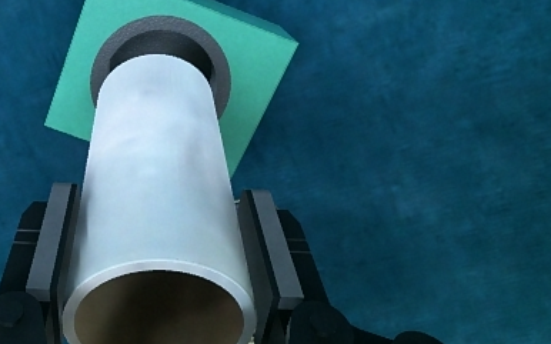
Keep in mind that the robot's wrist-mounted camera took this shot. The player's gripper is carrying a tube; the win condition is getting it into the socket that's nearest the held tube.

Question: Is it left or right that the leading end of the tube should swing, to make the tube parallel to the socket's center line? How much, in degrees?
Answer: Right, 2 deg
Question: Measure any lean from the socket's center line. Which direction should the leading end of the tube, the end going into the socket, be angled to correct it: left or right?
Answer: right
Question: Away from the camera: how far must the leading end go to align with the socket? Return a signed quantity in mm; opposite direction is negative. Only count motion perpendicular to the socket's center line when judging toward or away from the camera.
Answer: -3.1
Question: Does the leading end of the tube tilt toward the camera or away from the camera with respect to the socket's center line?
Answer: Toward
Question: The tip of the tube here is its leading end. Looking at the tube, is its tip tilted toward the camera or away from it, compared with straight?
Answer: toward
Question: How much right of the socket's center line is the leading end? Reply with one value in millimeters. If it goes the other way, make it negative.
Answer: -1.7
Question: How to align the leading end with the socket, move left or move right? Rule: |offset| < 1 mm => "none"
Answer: Right
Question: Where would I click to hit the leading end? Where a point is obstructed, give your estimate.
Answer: (155, 106)
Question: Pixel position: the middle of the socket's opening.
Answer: (160, 86)
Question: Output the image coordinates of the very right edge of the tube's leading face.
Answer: (213, 107)
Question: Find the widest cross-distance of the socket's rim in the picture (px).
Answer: 113 px
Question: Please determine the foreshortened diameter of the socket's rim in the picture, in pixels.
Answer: 108 px
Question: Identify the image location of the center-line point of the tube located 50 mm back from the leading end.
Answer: (156, 192)
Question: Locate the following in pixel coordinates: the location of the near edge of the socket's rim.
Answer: (162, 29)
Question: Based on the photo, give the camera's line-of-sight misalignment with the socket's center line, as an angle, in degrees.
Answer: 18 deg
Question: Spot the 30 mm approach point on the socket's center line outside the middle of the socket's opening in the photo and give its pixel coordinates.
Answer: (159, 111)
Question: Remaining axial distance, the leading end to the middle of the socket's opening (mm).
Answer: 17.3 mm
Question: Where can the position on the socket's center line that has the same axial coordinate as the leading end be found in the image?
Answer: (159, 99)
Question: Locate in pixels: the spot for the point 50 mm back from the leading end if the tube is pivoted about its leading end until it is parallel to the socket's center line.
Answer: (152, 164)
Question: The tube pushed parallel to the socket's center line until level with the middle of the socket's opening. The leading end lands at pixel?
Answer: (155, 92)
